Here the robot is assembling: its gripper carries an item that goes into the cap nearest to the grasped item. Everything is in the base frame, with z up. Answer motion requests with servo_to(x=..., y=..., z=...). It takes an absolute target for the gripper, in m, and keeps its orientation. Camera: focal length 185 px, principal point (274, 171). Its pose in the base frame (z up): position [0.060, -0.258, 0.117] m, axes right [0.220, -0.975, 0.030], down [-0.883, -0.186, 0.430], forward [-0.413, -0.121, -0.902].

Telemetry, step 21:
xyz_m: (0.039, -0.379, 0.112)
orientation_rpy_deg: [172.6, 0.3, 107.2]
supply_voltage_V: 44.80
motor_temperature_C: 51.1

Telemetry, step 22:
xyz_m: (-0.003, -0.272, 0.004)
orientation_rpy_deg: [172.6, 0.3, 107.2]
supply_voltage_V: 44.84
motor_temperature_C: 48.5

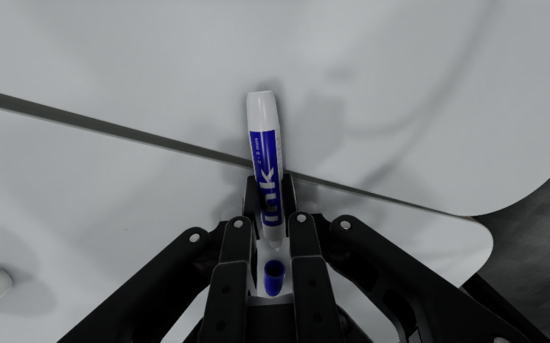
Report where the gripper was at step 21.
(0.039, -0.379, 0.112)
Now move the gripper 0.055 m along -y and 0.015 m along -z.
servo_to(x=-0.003, y=-0.327, z=-0.011)
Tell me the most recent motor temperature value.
48.5 C
